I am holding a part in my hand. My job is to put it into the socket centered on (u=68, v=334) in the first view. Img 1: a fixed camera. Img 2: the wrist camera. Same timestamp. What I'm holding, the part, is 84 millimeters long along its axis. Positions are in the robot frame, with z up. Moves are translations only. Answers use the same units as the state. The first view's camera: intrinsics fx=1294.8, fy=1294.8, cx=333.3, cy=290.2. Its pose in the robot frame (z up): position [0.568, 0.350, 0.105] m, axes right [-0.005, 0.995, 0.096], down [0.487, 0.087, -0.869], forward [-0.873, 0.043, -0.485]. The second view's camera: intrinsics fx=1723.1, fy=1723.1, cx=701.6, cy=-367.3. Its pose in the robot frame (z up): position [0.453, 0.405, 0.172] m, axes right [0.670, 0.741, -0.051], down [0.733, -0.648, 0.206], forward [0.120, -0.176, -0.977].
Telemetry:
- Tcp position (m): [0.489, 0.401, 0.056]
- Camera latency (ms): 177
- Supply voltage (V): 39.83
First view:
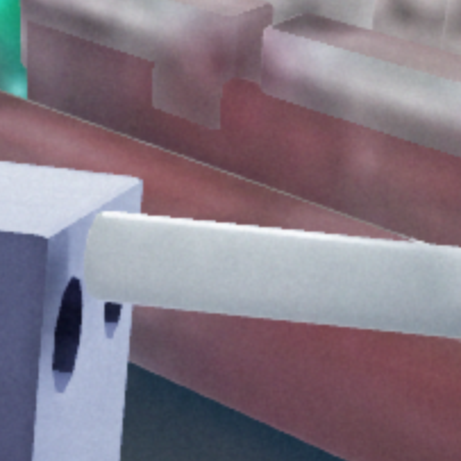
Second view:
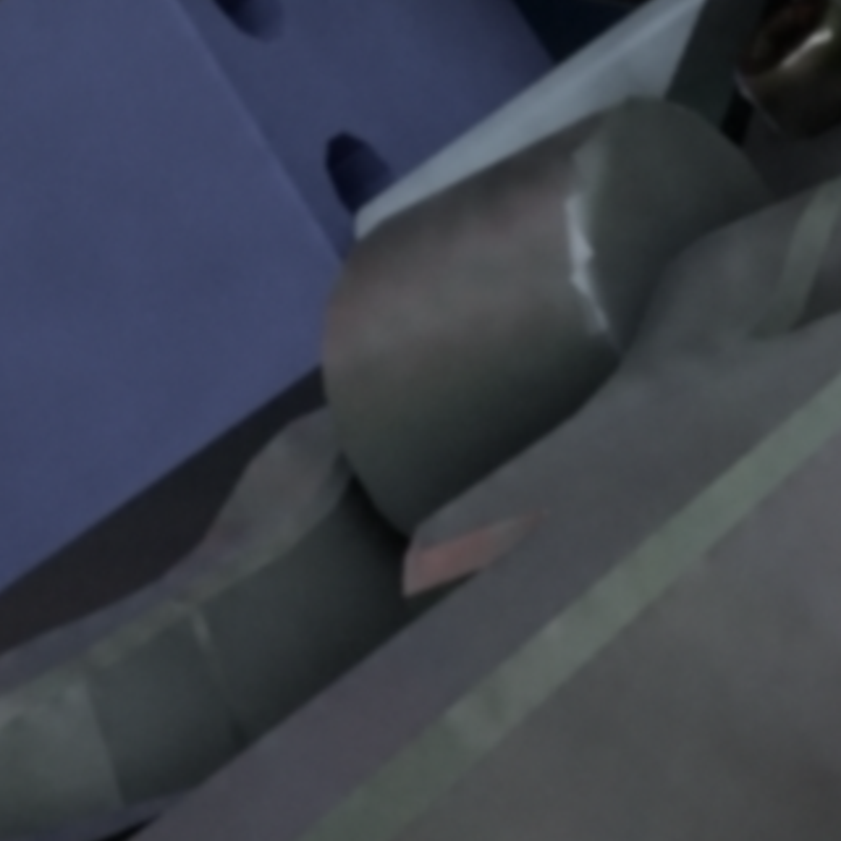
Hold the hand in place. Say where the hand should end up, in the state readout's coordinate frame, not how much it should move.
[0.489, 0.401, 0.056]
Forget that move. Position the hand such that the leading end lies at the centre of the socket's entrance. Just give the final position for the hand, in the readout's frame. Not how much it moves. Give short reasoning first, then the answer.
Now at [0.489, 0.401, 0.056]
Move by [-0.002, -0.002, -0.008]
x: 0.489 - 0.002 = 0.487
y: 0.401 - 0.002 = 0.399
z: 0.056 - 0.008 = 0.048
=> [0.487, 0.399, 0.048]
